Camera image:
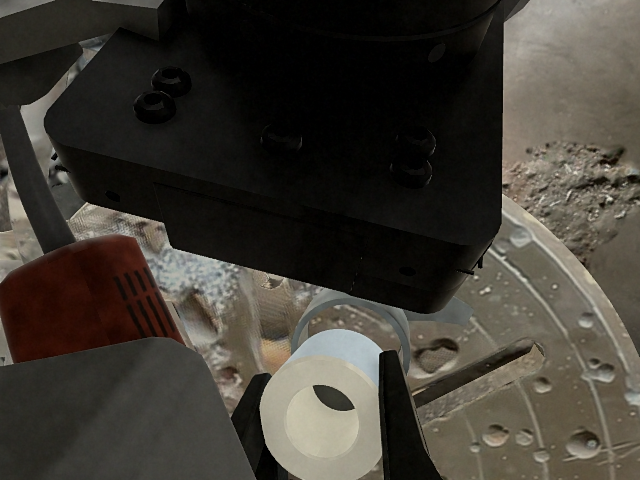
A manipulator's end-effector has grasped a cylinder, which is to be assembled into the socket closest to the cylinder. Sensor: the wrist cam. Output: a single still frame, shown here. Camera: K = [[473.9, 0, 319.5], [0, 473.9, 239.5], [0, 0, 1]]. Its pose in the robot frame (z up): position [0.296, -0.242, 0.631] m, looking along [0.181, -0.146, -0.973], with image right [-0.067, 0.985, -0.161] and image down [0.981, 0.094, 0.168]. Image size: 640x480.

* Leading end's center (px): [341, 380]
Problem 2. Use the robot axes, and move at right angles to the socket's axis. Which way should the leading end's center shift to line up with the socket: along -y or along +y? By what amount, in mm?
+y, 2 mm
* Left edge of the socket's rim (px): [297, 341]
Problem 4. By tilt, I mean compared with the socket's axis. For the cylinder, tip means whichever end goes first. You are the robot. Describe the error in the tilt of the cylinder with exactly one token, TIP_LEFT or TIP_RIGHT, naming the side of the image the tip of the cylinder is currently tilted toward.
TIP_RIGHT
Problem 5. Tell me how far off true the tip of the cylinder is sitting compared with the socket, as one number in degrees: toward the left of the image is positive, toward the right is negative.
-4°
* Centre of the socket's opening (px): [349, 355]
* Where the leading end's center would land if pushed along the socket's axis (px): [342, 375]
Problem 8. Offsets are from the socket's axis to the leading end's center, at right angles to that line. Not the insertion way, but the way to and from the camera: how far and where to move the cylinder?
7 mm closer to the camera
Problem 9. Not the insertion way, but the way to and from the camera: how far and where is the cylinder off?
7 mm too far from the camera
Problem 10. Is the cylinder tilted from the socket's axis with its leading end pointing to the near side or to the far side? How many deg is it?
Far side, 6°
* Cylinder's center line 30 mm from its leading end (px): [323, 418]
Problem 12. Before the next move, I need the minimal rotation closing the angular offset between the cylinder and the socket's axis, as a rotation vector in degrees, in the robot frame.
[-3, 7, 0]
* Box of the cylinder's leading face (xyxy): [290, 328, 394, 432]
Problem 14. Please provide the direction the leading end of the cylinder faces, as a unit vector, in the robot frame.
[0.12, 0.05, -0.99]
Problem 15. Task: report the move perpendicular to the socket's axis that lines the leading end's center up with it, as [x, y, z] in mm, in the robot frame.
[-7.3, 1.6, 0.0]
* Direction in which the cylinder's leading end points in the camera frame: [0.20, -0.04, 0.98]
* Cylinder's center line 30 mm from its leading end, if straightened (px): [328, 432]
